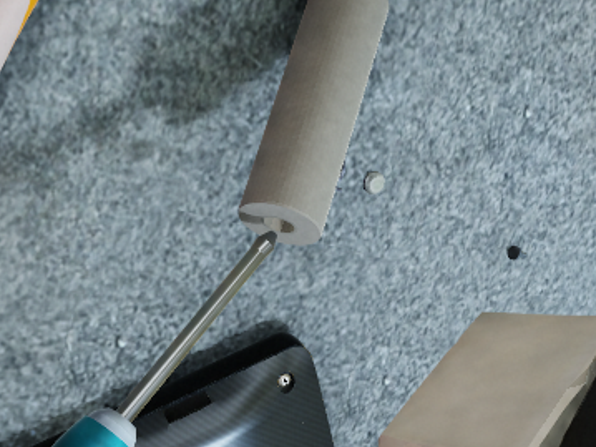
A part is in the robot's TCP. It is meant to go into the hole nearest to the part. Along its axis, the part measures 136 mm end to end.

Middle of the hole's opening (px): (279, 224)
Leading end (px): (273, 233)
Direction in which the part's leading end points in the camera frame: [0.57, -0.75, 0.34]
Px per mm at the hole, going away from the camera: 1.9
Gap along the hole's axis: 2.4 mm
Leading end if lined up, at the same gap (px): (275, 234)
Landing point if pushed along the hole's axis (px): (276, 223)

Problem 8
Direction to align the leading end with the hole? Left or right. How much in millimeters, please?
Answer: 0.6 mm right

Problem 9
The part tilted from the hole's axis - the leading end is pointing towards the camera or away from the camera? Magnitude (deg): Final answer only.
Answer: 2 deg away

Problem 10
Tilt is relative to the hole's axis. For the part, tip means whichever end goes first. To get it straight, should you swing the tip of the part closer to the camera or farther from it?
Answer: closer

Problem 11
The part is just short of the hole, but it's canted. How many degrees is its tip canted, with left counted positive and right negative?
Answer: -19°

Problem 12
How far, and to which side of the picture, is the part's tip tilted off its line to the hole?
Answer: 19° to the right
